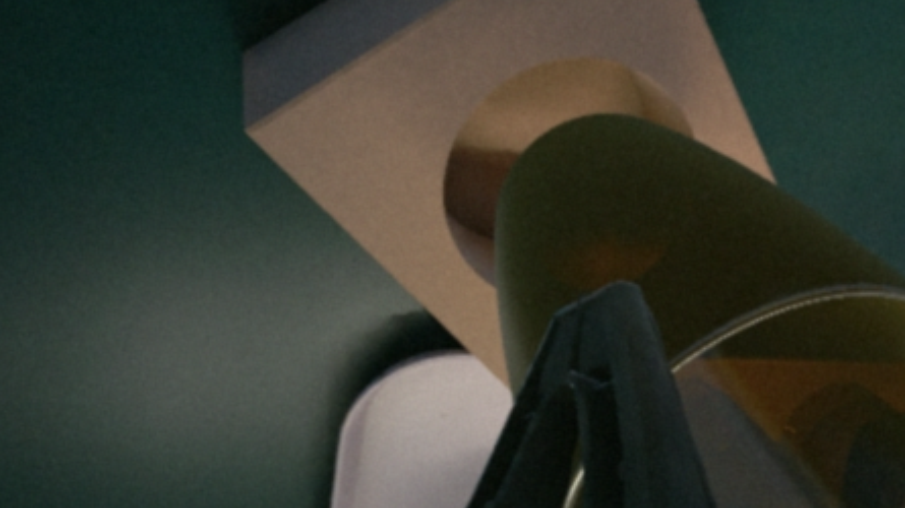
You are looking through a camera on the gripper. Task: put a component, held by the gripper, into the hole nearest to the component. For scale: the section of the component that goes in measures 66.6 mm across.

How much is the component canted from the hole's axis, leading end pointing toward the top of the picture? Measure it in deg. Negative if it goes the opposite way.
3
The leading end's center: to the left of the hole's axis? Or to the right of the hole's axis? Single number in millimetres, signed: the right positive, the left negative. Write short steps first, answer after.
Leading end at (599, 209), hole at (581, 192)
Gap along the axis ≈ 6.7 mm
Pushed straight in, it lands at (590, 199)
Its miss has a component of 8.4 px to the right
Scale that way ≈ 3.76 px/mm
Offset = 8.4 / 3.76 = 2.2 mm
Answer: 2.2
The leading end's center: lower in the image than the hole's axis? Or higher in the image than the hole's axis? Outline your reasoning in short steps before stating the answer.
Leading end at (599, 209), hole at (581, 192)
Gap along the axis ≈ 6.7 mm
Pushed straight in, it lands at (590, 199)
Its miss has a component of 8.7 px toward the bottom of the picture
Scale that way ≈ 3.53 px/mm
Offset = 8.7 / 3.53 = 2.5 mm
Answer: lower
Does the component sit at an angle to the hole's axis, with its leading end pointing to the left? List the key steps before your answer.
Leading end at (599, 209)
50 mm back along its center line: (673, 318)
If it were straight, that would be at (683, 305)
The difference has a component of 10.4 px to the left
At about 4.55 px/mm, that's 10.4 / 4.55 = 2.3 mm
Its rear end leans asin(2.3 / 50) = 3° that way, so its leading end points to the right
Answer: no
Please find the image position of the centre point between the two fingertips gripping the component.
(771, 378)
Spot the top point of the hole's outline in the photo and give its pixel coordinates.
(563, 58)
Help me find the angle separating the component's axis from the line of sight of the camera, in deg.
32
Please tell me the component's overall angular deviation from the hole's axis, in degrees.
4
